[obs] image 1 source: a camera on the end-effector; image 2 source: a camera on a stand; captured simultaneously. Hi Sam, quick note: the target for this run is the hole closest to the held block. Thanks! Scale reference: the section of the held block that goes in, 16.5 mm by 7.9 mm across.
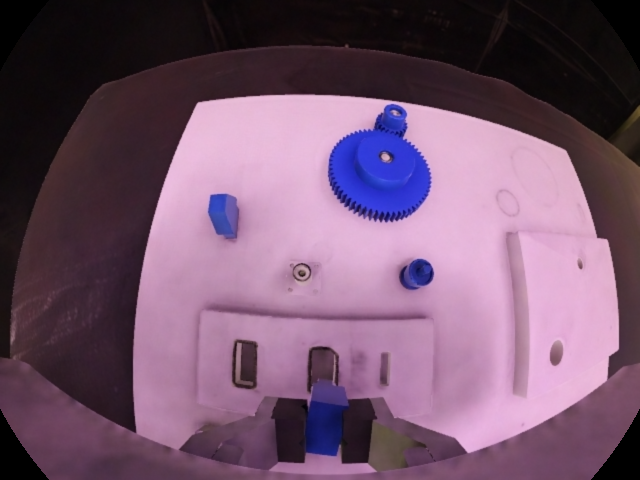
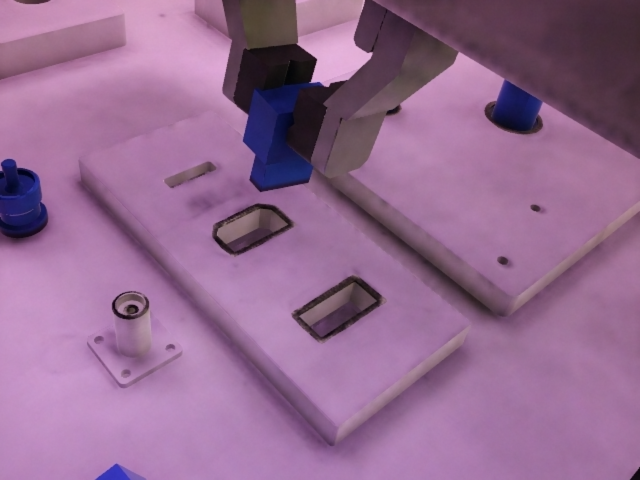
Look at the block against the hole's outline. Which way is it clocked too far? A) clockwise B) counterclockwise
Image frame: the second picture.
A

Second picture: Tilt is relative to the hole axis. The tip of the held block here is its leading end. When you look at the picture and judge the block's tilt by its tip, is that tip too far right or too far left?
The tip is too far left.

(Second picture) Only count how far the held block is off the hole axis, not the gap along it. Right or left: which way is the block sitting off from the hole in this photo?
right

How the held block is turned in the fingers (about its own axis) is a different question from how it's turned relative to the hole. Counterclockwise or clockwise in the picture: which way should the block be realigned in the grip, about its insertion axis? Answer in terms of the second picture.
counterclockwise

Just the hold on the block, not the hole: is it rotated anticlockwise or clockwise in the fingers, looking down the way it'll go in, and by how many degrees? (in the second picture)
Clockwise, 9°

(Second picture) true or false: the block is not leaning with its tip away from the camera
true

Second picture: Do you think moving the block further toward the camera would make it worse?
No
